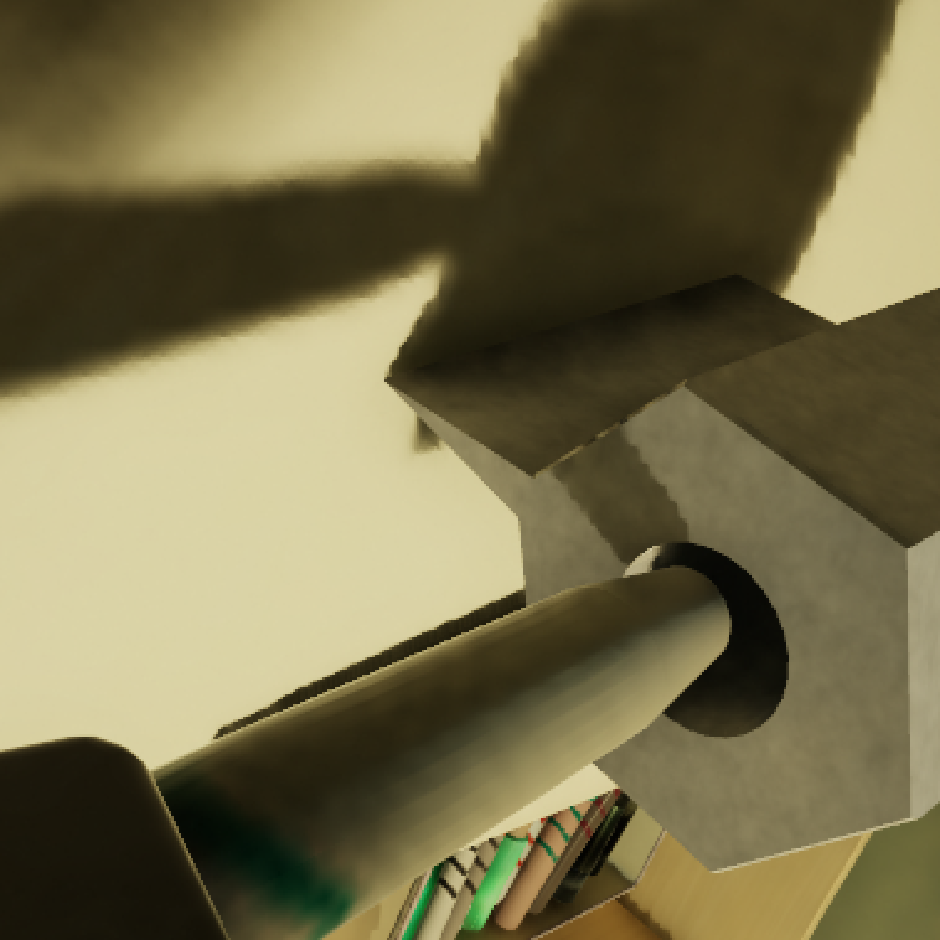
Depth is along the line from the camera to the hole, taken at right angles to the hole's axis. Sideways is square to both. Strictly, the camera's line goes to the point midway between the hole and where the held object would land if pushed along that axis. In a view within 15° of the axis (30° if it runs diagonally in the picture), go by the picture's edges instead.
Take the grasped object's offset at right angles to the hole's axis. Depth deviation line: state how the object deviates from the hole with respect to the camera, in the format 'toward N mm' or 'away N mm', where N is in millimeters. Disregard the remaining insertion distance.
toward 2.4 mm
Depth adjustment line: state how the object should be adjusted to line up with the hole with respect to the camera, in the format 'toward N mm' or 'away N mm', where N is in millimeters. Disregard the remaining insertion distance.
away 2.4 mm
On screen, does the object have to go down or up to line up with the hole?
Down
